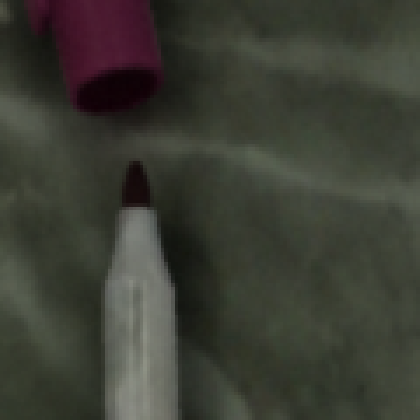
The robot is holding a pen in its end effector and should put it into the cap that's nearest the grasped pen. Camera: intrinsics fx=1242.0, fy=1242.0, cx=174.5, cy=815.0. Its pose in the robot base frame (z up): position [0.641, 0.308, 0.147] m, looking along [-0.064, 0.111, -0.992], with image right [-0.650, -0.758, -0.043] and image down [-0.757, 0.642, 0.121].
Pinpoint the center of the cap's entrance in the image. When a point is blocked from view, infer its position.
[117, 91]
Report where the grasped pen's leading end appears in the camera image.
[135, 161]
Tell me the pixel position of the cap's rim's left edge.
[76, 102]
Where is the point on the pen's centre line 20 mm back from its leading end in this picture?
[140, 347]
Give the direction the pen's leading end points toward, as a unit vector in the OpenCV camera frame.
[-0.02, -1.00, -0.08]
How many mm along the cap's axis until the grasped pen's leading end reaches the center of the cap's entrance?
8.4 mm
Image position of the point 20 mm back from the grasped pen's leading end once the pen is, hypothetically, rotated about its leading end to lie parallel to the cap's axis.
[176, 344]
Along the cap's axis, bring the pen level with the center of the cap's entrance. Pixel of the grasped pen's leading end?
[118, 82]
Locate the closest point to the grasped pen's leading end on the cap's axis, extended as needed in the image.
[134, 168]
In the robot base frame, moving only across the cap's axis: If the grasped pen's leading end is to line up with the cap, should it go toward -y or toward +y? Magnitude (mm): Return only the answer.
+y, 0.2 mm
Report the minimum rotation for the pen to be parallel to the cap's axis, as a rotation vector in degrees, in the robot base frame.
[-1, -2, 12]
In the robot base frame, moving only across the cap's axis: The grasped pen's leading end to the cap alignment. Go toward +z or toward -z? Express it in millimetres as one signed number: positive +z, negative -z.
-1.9
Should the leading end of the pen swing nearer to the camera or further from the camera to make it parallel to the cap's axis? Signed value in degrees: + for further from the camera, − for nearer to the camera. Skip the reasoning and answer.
-3
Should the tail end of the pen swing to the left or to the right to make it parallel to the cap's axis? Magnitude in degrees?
right, 11°
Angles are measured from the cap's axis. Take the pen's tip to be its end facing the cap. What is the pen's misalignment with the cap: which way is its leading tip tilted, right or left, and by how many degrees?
Right, 11 degrees
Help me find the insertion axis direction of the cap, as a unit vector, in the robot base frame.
[0.89, -0.46, 0.00]
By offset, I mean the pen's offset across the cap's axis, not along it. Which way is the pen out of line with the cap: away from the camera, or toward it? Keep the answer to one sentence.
It is out of line toward the camera.
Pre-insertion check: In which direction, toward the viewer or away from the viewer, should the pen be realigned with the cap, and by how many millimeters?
Away from the viewer, 1.9 mm
